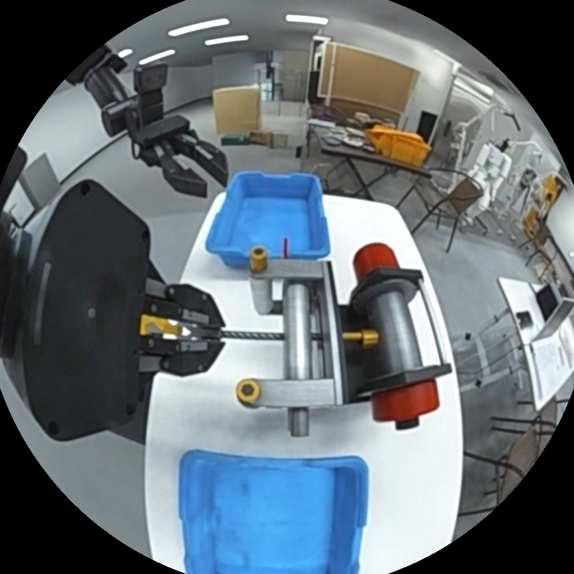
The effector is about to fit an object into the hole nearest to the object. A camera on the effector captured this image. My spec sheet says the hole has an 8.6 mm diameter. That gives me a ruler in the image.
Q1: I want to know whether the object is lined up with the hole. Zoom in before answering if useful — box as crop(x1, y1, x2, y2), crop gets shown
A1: crop(310, 290, 410, 390)
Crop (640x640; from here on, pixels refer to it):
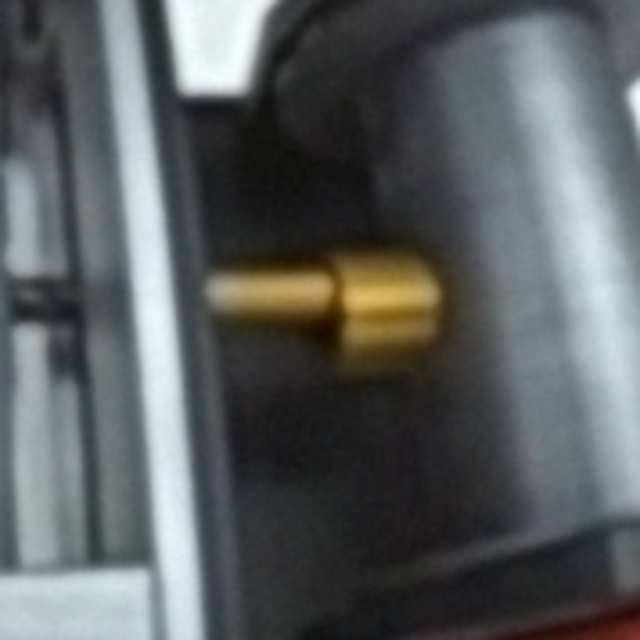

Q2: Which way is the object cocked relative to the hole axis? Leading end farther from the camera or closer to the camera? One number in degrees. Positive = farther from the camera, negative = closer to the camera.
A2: 3

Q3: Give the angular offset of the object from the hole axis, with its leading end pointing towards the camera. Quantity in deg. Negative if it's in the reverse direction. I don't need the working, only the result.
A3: -3

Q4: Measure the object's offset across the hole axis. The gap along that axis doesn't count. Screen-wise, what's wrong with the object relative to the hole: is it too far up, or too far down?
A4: It's too far up on the screen.

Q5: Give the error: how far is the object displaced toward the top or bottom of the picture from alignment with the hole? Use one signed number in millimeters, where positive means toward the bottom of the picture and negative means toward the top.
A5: -4 mm

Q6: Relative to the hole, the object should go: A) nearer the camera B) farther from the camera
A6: B

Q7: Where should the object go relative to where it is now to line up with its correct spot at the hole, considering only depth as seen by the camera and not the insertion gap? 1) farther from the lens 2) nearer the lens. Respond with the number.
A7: 1
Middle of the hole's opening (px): (322, 316)
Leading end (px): (326, 294)
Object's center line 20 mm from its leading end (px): (212, 298)
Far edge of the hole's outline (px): (311, 316)
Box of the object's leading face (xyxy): [316, 270, 336, 319]
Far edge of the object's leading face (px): (316, 295)
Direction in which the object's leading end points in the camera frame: [1.00, 0.04, 0.09]
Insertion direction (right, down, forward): [1.00, 0.02, 0.03]
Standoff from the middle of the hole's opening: 1 mm
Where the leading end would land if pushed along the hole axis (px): (331, 294)
